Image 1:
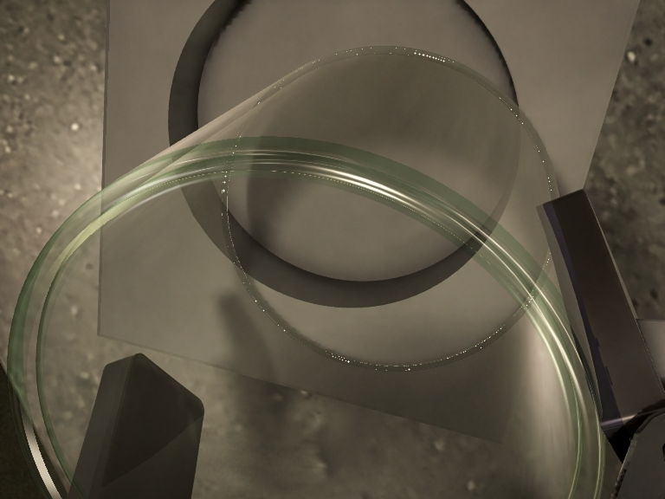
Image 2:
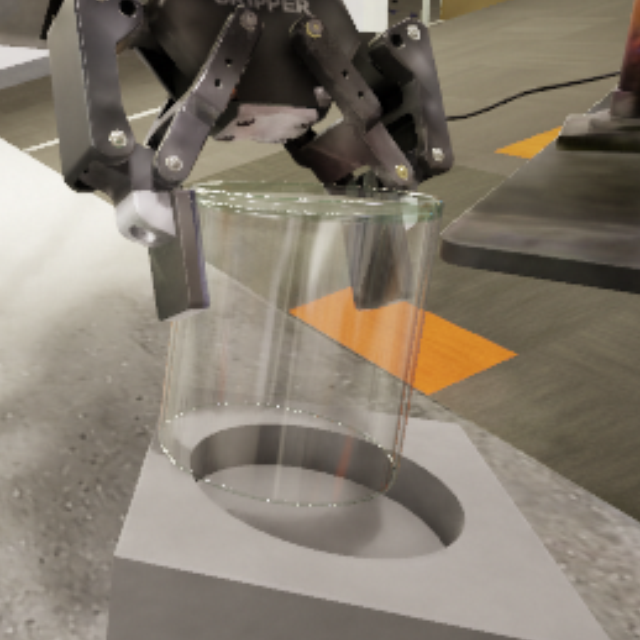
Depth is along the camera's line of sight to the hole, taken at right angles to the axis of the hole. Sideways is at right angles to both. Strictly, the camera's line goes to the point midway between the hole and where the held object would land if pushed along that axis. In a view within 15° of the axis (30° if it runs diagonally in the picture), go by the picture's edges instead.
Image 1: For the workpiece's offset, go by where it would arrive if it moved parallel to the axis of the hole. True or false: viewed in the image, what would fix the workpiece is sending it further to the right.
False
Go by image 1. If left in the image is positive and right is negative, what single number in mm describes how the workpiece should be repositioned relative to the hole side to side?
+12.1 mm
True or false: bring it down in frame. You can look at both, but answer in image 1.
False
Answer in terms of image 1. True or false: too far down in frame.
True
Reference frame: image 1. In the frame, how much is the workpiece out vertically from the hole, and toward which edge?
17.9 mm, toward the bottom edge
